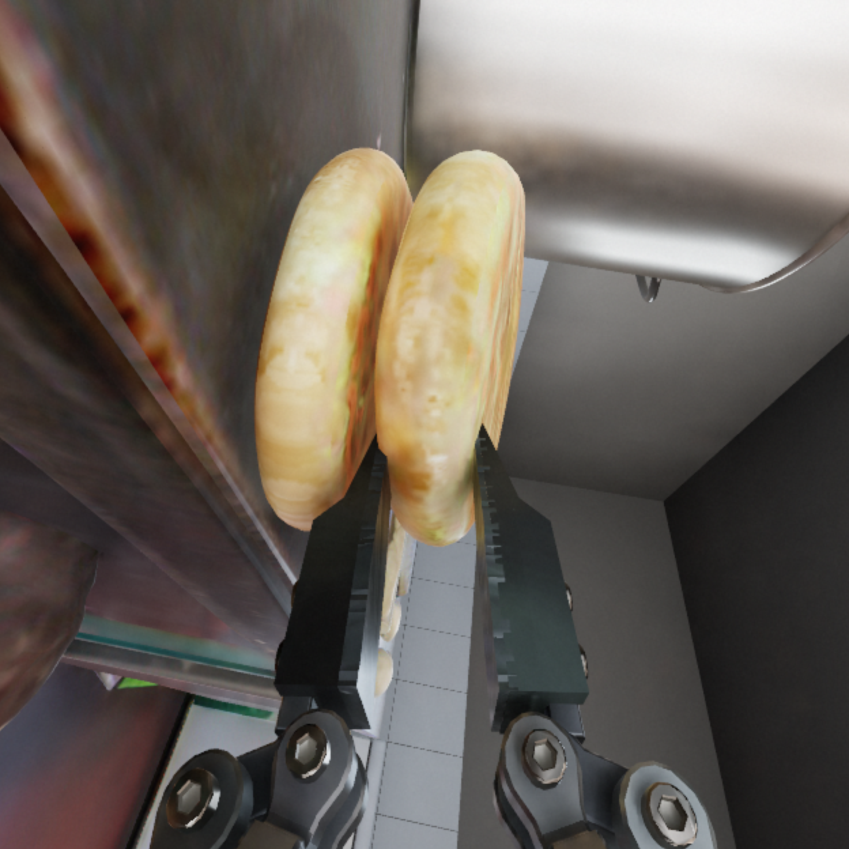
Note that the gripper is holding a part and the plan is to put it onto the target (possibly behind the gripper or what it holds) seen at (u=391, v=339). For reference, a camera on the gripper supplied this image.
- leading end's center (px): (432, 339)
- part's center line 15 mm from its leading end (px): (476, 345)
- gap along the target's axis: 13.1 mm
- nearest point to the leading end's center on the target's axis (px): (431, 345)
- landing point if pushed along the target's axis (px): (393, 333)
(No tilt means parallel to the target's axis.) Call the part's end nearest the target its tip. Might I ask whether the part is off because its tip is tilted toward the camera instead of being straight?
No
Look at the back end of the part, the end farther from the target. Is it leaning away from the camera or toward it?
Toward it
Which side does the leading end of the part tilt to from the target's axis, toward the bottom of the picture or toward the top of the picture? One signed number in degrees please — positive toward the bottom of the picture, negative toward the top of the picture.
1
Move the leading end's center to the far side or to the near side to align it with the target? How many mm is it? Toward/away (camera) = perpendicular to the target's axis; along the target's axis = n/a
Hard to tell from this view: somewhere between 9.0 mm to the near side and 6.0 mm to the far side. I'd look again from closer, or from another side.
